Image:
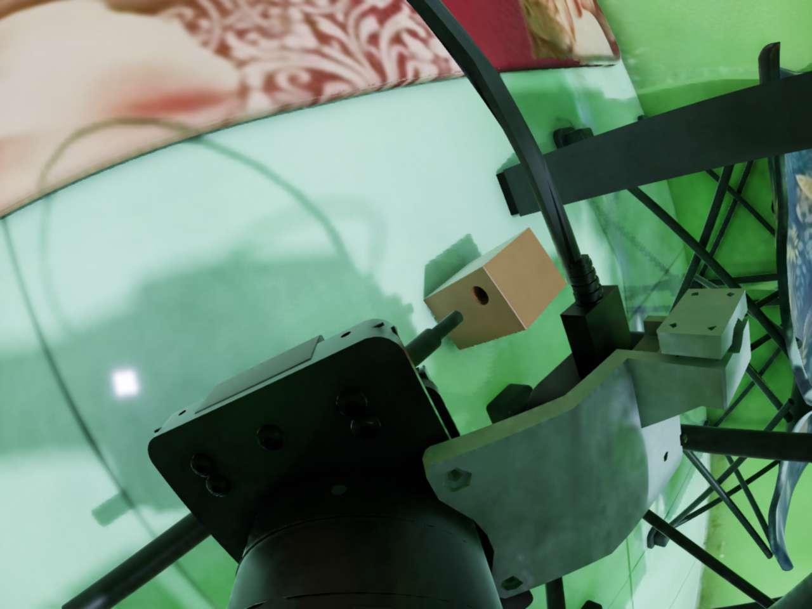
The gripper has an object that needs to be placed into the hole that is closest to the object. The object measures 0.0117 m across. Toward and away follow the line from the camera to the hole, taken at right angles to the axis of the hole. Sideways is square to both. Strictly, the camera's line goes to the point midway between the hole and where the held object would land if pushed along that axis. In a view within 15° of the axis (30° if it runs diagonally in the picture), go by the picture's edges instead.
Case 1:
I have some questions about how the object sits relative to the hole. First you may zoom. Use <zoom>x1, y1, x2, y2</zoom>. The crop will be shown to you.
<zoom>400, 250, 510, 360</zoom>
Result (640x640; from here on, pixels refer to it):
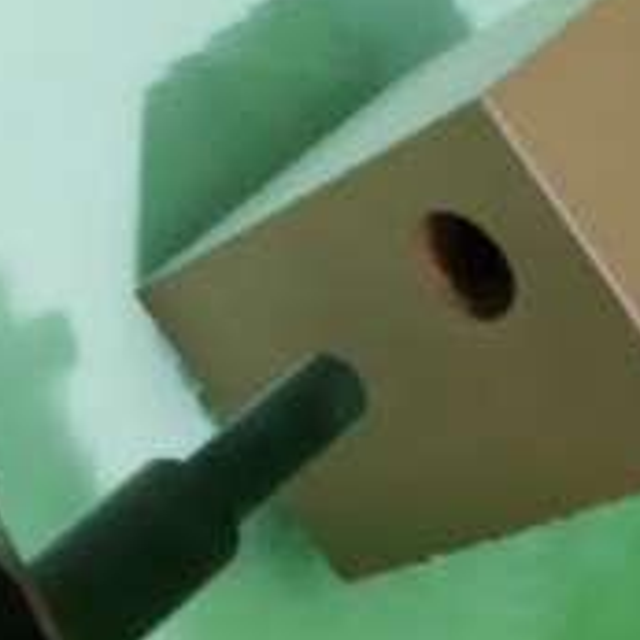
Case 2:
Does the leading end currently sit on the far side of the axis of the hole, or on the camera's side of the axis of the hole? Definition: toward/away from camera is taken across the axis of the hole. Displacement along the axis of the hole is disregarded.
camera's side
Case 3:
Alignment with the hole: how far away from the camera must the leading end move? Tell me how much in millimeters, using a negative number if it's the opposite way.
2.0
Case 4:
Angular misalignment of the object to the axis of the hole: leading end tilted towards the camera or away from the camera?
away
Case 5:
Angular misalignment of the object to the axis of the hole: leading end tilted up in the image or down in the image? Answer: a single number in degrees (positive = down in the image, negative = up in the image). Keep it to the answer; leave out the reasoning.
1.0
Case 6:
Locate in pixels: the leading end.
x=339, y=384
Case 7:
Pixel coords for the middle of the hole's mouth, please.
x=462, y=266
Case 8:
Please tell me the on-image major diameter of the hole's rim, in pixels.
128 px
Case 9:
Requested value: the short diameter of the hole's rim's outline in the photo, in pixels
79 px
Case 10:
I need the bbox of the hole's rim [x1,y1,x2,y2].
[412, 211, 514, 320]
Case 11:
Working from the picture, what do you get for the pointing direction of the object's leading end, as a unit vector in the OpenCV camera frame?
[0.66, -0.48, 0.58]
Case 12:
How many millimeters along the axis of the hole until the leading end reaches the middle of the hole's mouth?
22.1 mm
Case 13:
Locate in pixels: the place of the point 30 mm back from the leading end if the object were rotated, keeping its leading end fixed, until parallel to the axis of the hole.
x=127, y=572
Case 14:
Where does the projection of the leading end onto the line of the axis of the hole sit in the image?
x=326, y=388
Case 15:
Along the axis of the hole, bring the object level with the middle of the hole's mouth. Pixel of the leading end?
x=475, y=262
